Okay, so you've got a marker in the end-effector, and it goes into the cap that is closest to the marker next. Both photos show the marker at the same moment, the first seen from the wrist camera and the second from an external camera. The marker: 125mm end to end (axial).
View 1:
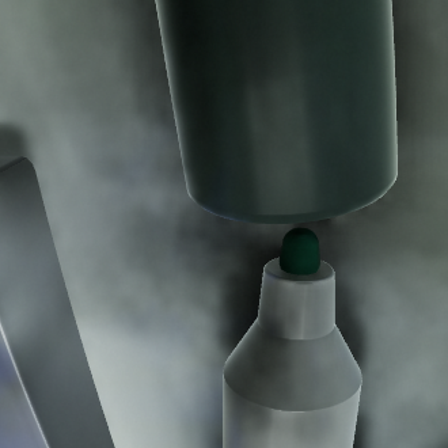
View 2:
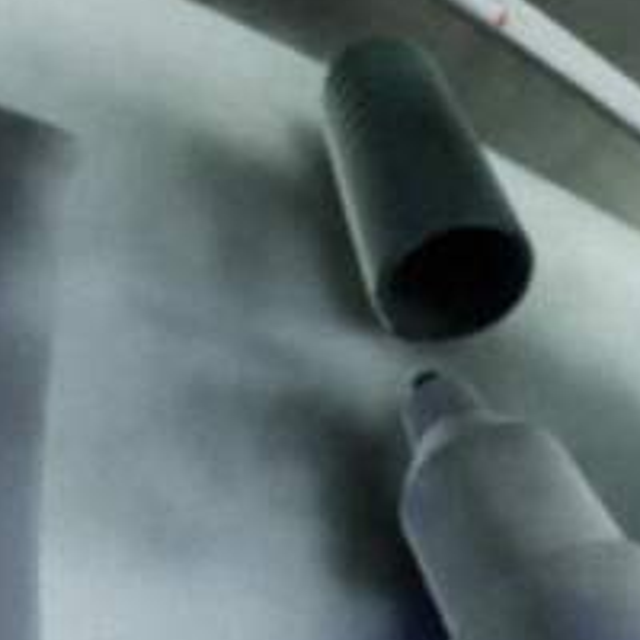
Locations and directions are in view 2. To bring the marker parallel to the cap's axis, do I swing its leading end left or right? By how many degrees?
6° right
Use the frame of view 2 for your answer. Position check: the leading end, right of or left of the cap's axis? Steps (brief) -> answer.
Leading end at (425, 379), cap at (458, 285)
Gap along the axis ≈ 8.2 mm
Pushed straight in, it lands at (405, 321)
Its miss has a component of 62.1 px left
Scale that way ≈ 9.7 px/mm
Offset = 62.1 / 9.7 = 6.4 mm
Answer: Left
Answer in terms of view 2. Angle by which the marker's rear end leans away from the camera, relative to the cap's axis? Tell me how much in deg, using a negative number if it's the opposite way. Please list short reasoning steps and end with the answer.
If it were straight, the marker would be seen about 51° from end-on
It's seen about 41° from end-on
Its rear end leans 51 - 41 = 10° toward the camera, so its leading end points away from the camera
Answer: -10
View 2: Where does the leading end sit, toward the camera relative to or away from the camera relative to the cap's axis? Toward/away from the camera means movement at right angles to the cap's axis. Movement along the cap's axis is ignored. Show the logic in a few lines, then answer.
View 2: leading end at (425, 379), cap at (458, 285)
View 1: leading end at (301, 229), cap at (292, 178)
Let g be the gap along the axis, d the offset away from view 2's camera, and s the offset to the right in view 2
s ≈ -6.4 mm
In view 2 it looks 7.3 mm out along the axis: 0.71 g + 0.7 d + 0.04 s = 7.3
In view 1 it looks 5.0 mm out along the axis: 0.92 g - 0.11 d + 0.37 s = 5.0
Solving: g = 8.3 mm, d = 2.4 mm
Answer: Away
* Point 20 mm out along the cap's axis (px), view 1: (307, 368)
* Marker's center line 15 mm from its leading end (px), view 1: (293, 363)
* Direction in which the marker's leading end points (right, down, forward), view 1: [0.02, -0.90, -0.44]
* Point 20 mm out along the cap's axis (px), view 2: (521, 437)
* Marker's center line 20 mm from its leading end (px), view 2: (503, 524)
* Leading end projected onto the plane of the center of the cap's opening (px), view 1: (294, 149)
